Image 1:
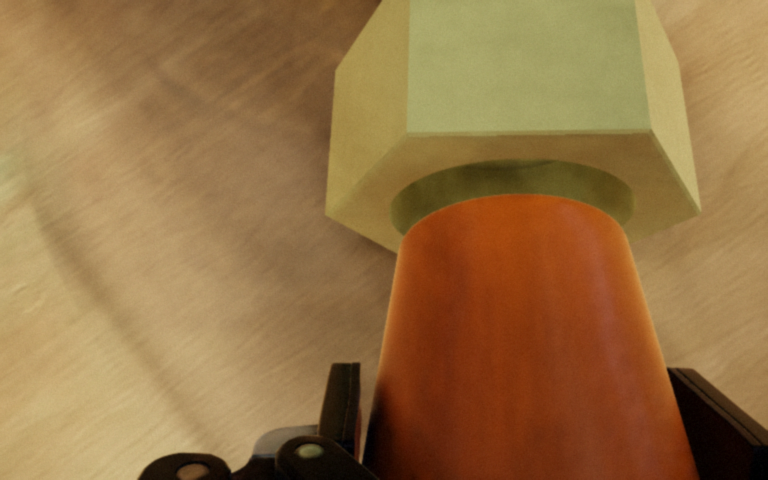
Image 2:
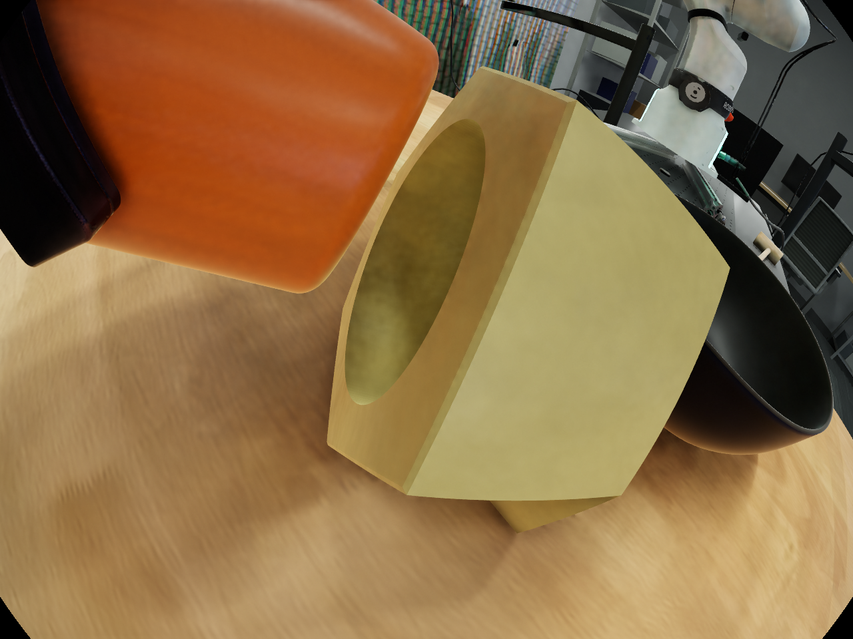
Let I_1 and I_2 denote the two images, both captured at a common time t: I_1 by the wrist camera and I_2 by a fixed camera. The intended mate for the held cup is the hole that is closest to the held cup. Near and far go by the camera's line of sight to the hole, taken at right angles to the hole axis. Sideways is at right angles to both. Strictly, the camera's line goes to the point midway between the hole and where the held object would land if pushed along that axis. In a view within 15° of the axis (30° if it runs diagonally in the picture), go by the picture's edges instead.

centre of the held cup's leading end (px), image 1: (509, 240)
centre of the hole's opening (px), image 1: (508, 216)
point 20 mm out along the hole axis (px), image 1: (510, 282)
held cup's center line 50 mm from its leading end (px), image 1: (519, 441)
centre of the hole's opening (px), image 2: (396, 254)
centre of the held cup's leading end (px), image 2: (370, 170)
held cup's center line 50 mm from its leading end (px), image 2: (160, 85)
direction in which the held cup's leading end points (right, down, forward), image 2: [0.84, 0.34, 0.43]
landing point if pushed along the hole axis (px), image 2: (429, 196)
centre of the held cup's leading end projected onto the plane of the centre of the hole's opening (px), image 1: (507, 192)
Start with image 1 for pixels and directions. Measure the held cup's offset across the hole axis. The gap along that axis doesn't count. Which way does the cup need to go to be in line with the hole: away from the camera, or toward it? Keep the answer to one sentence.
It needs to go away from the camera.
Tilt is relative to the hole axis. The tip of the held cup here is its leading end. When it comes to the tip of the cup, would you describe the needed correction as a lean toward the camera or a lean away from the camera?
Toward
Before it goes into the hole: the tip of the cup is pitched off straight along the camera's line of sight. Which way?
Away from the lens
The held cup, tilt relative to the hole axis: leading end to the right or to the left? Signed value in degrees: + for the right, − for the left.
-1
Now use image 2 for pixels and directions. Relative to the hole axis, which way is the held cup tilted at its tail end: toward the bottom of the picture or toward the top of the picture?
up
